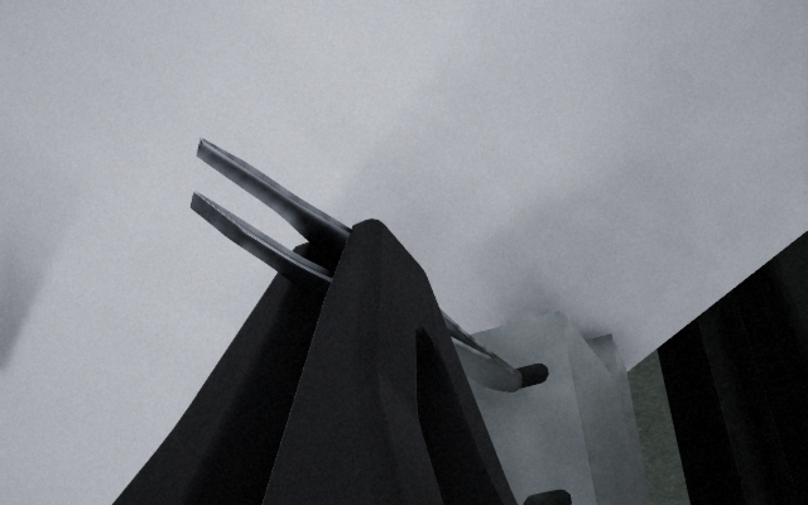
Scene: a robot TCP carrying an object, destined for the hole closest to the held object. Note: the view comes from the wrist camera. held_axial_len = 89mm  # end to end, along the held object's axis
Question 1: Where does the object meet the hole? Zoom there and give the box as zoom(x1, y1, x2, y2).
zoom(420, 300, 560, 440)
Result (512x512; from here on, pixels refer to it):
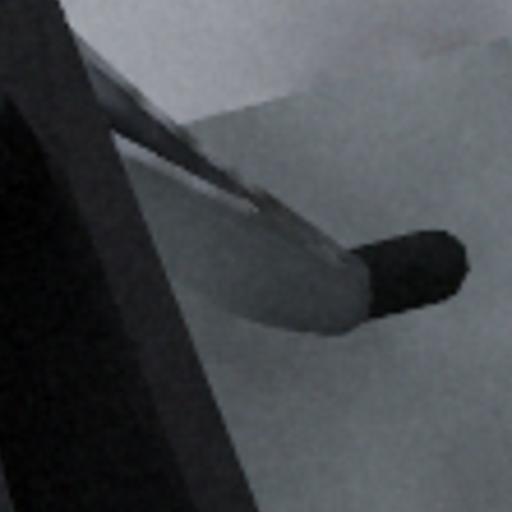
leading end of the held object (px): [339, 319]
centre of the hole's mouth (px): [386, 277]
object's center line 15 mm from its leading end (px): [219, 237]
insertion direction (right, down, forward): [0.42, 0.41, 0.81]
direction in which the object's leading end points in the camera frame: [0.46, 0.37, 0.80]
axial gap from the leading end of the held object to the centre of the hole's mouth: 1.0 mm
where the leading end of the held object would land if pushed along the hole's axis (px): [346, 325]
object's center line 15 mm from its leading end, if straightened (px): [233, 224]
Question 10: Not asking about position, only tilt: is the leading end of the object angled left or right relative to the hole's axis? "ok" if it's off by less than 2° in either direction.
right
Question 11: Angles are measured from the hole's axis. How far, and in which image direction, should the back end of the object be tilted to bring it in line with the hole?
3° to the right
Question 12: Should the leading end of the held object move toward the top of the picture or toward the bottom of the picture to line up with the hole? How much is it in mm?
up, 2.1 mm
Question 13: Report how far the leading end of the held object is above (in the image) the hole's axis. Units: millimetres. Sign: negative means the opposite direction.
-2.1
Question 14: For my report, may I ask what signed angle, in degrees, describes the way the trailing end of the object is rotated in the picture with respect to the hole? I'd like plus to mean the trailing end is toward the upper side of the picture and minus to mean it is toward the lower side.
-2°
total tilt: 3°
